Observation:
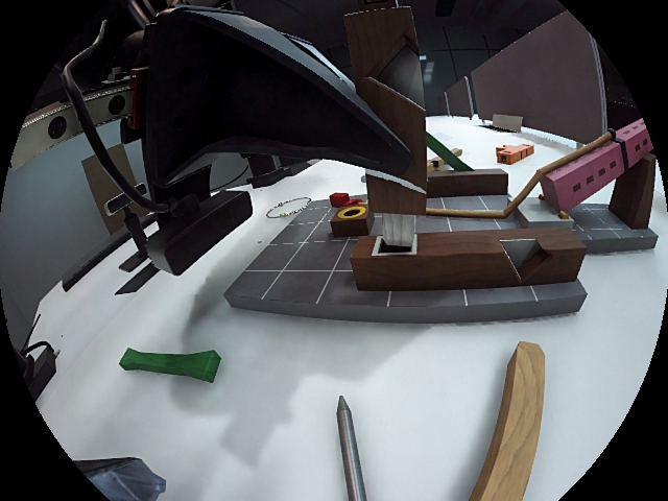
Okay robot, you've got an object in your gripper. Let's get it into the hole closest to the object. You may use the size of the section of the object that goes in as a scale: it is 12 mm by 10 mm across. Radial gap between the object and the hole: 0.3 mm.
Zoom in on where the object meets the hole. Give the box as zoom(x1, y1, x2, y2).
zoom(340, 160, 450, 270)
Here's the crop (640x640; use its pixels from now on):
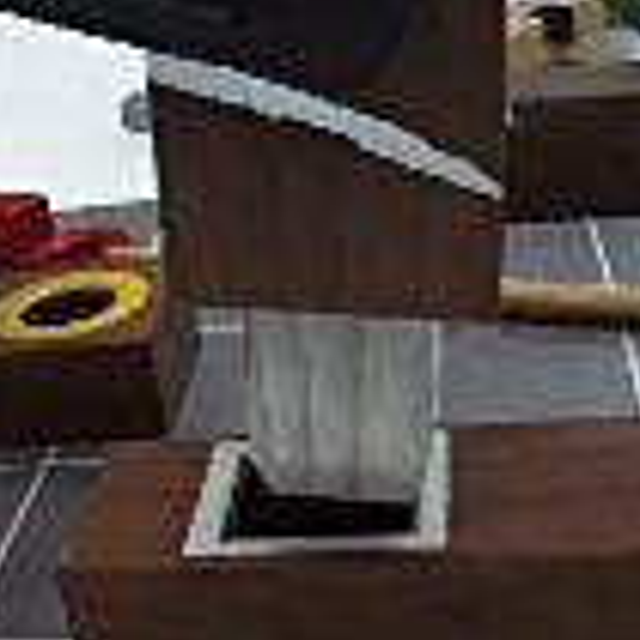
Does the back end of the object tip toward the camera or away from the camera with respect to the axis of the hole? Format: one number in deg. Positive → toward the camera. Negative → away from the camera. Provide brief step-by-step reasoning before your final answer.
Bottom at (347, 469)
20 mm back along its center line: (345, 201)
If it were straight, that would be at (310, 200)
The difference has a component of 3.0 px toward the camera
At about 5.08 px/mm, that's 3.0 / 5.08 = 0.6 mm
Its back end leans asin(0.6 / 20) = 2° that way, so its bottom points away from the camera
Final answer: +2
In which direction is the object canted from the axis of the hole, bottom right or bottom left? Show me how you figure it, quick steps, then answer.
Bottom at (347, 469)
20 mm back along its center line: (345, 201)
If it were straight, that would be at (310, 200)
The difference has a component of 34.3 px right
At about 15.66 px/mm, that's 34.3 / 15.66 = 2.2 mm
Its back end leans asin(2.2 / 20) = 6° that way, so its bottom points left
Final answer: Left
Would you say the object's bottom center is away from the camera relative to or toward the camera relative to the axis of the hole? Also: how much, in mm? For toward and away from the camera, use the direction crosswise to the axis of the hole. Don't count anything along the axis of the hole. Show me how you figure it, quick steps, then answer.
Bottom at (347, 469), hole at (322, 490)
Gap along the axis ≈ 2.1 mm
Pushed straight in, it lands at (349, 495)
Its miss has a component of 8.2 px toward the camera
Scale that way ≈ 7.23 px/mm
Offset = 8.2 / 7.23 = 1.1 mm
Final answer: Toward, 1.1 mm
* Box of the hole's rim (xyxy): [220, 446, 416, 537]
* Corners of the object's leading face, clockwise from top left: (283, 433), (425, 444), (416, 508), (262, 495)
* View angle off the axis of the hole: 59°
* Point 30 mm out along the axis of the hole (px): (260, 83)
